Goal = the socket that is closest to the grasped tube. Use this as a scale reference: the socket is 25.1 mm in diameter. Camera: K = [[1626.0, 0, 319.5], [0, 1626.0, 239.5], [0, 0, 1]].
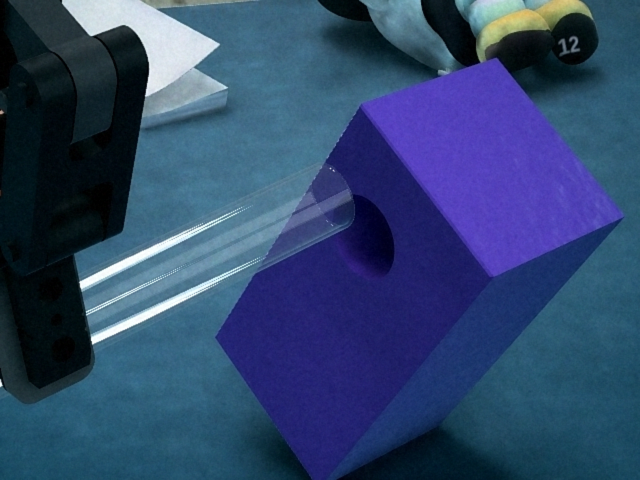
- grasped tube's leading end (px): (332, 195)
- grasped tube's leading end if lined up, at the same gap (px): (344, 245)
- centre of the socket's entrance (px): (362, 237)

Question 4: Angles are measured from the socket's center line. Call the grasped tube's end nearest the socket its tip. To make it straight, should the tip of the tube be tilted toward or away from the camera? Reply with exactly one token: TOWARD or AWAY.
AWAY

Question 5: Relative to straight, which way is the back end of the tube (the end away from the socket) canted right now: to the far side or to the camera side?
Far side
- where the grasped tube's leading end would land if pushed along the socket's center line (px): (351, 187)
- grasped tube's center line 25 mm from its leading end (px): (260, 229)
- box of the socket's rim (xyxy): [332, 194, 394, 279]

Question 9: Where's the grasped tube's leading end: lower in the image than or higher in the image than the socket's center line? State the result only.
higher

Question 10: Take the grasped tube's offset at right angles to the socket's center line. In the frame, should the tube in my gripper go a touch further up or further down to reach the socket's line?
down
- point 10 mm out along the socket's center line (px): (336, 248)
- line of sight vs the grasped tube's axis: 59 degrees
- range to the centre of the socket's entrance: 45.4 cm
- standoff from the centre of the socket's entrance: 7 mm
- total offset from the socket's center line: 14 mm
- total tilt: 8 degrees
